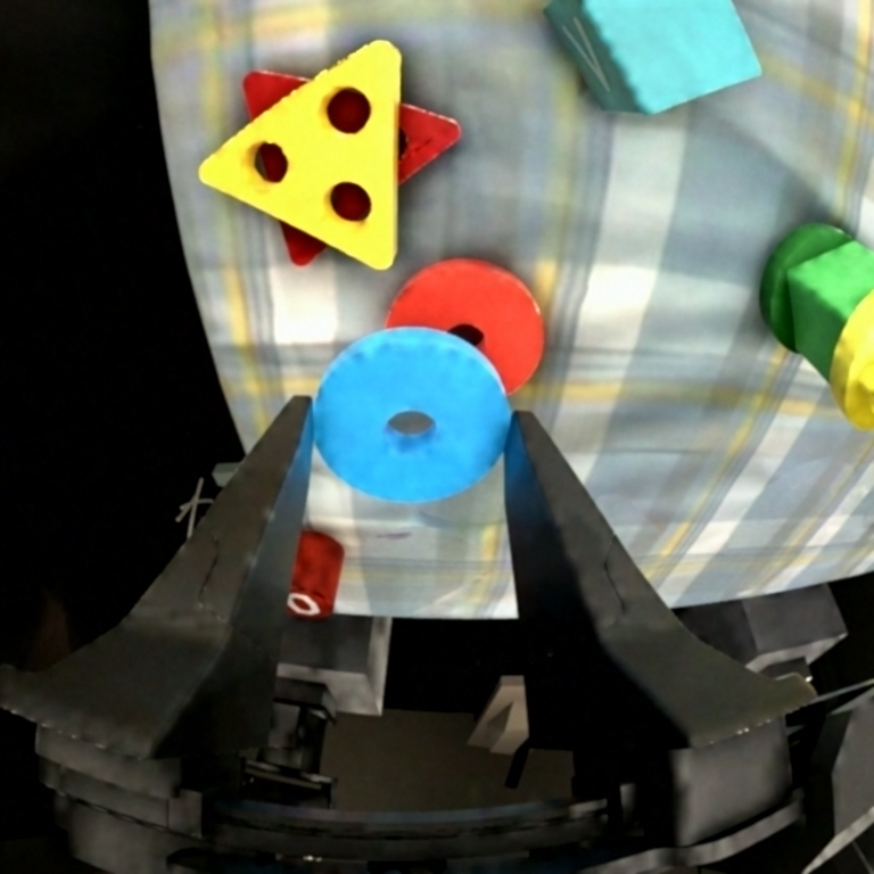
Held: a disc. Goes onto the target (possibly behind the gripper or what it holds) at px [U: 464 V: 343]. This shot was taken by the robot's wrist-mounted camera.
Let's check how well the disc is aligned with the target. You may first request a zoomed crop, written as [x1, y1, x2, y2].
[230, 100, 640, 510]
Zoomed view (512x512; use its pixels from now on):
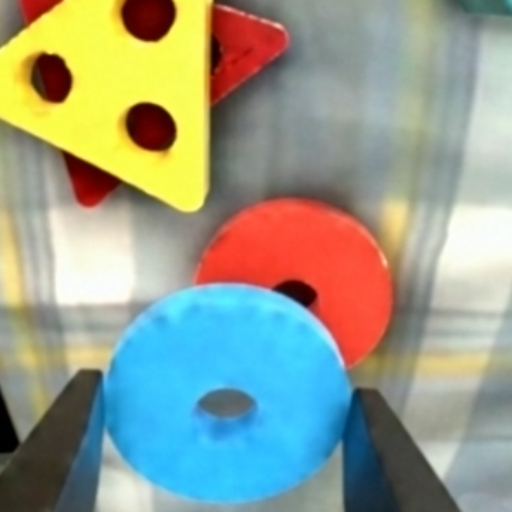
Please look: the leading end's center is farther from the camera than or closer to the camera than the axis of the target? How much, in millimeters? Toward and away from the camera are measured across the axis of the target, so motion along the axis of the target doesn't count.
Farther, 5 mm
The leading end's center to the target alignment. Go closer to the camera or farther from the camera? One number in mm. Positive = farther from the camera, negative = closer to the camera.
-5
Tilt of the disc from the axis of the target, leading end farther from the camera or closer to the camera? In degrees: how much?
Farther, 3 degrees
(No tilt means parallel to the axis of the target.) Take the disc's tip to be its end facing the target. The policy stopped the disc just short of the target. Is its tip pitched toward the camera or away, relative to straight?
Its tip is pitched away from the camera.
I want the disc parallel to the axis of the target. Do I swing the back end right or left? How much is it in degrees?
Left, 5 degrees
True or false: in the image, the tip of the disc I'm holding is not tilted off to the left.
False
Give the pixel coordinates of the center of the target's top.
(292, 303)
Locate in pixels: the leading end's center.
(226, 391)
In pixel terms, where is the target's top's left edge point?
(192, 296)
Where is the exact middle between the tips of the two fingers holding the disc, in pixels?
(220, 395)
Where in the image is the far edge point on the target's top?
(284, 384)
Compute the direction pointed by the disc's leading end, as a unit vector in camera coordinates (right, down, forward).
[-0.05, -0.61, 0.79]
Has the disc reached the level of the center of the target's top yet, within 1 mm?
No
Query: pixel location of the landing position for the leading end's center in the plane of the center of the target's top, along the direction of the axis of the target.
(237, 317)
